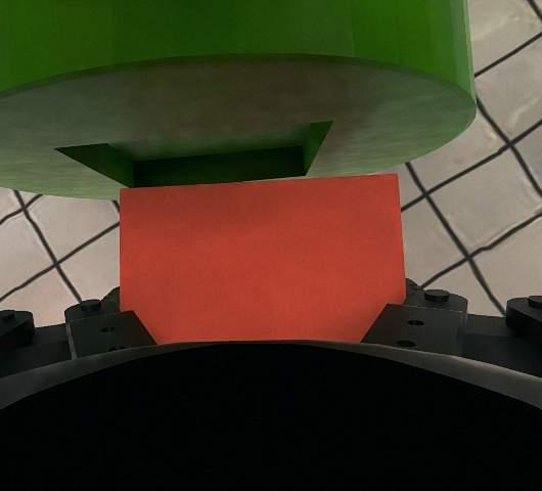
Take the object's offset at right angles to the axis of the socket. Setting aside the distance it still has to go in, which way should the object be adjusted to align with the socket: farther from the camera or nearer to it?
Farther
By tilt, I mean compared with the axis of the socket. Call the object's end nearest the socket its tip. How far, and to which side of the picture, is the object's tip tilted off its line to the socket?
2° to the right
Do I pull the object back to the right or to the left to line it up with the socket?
left
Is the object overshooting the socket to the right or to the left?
right
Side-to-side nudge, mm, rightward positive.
-15.1 mm
